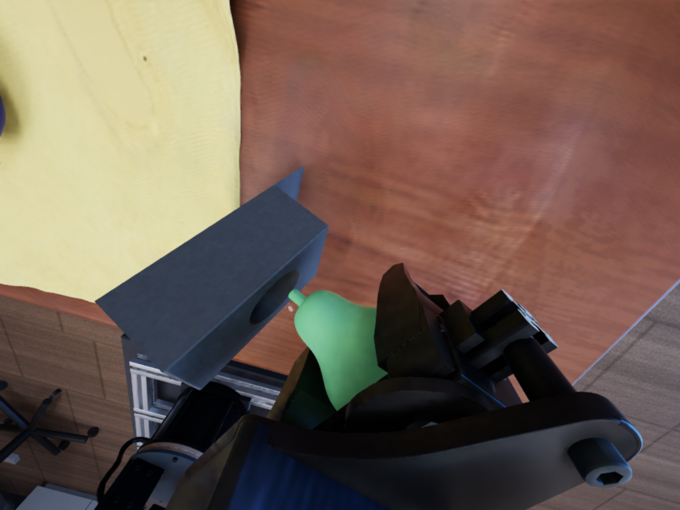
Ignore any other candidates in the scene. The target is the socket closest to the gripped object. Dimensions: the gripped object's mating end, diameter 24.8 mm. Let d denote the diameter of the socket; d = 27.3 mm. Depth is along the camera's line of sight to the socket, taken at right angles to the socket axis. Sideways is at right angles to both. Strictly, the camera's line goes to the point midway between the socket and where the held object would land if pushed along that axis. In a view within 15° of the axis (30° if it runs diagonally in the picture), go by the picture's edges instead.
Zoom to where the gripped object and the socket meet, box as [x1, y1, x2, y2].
[210, 220, 420, 430]
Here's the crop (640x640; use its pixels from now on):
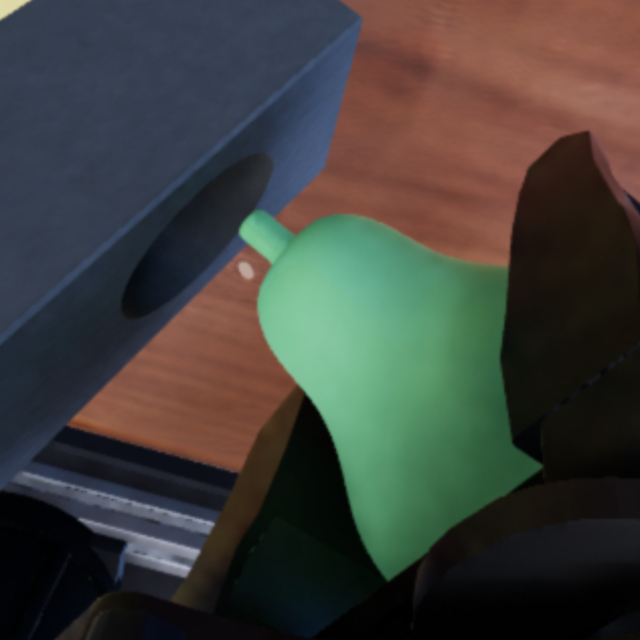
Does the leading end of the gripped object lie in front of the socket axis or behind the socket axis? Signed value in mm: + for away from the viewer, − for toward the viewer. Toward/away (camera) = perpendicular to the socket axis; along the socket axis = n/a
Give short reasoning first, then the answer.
Leading end at (247, 219), socket at (201, 235)
Gap along the axis ≈ 4.1 mm
Pushed straight in, it lands at (224, 199)
Its miss has a component of 7.0 px toward the viewer
Scale that way ≈ 2.18 px/mm
Offset = 7.0 / 2.18 = 3.2 mm
=> -3.2
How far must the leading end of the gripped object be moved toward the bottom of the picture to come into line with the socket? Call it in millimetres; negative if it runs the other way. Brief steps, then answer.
Leading end at (247, 219), socket at (201, 235)
Gap along the axis ≈ 4.1 mm
Pushed straight in, it lands at (224, 199)
Its miss has a component of 41.5 px toward the top of the picture
Scale that way ≈ 7.97 px/mm
Offset = 41.5 / 7.97 = 5.2 mm
=> 5.2
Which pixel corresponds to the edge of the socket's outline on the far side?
(223, 250)
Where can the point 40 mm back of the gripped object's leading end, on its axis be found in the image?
(501, 430)
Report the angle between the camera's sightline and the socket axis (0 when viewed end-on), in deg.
74°
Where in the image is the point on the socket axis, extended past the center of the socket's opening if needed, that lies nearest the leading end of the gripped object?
(225, 255)
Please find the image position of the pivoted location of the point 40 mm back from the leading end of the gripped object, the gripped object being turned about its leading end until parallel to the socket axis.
(500, 432)
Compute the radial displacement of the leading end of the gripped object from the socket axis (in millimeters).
6.1 mm
